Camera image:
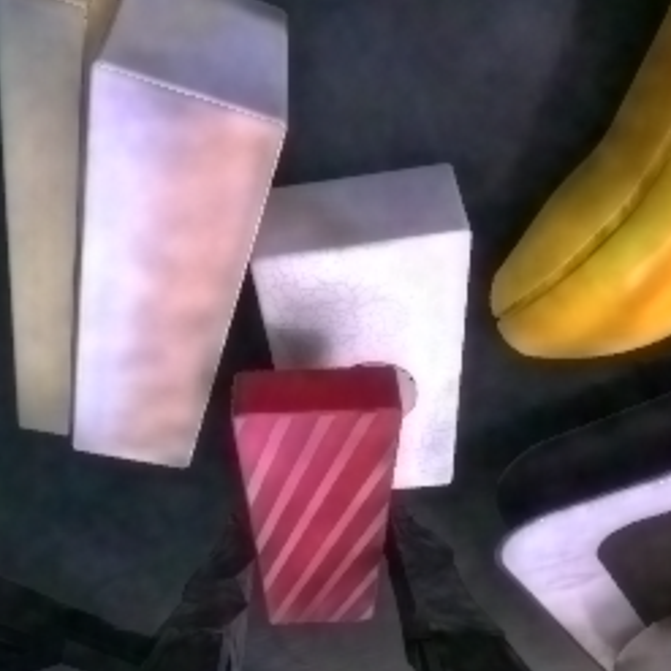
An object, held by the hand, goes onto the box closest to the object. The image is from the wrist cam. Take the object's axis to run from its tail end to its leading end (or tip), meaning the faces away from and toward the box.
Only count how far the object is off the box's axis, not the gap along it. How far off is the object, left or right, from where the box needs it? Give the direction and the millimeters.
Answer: 11.9 mm left
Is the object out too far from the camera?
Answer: Yes
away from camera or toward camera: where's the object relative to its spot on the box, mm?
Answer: away from camera, 9.9 mm
